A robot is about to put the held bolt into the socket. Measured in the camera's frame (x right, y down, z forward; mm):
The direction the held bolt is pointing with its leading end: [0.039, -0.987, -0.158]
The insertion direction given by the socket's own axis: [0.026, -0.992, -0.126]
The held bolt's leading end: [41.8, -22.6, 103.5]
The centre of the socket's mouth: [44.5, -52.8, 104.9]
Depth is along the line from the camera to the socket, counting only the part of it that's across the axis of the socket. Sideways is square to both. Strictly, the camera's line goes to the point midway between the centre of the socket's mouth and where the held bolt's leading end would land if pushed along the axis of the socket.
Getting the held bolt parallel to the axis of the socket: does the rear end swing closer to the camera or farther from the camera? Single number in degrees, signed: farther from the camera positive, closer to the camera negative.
-1

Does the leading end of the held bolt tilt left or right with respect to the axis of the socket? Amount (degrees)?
1° right

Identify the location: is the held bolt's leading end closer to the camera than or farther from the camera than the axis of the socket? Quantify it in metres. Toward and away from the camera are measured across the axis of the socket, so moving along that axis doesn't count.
0.0055 m closer
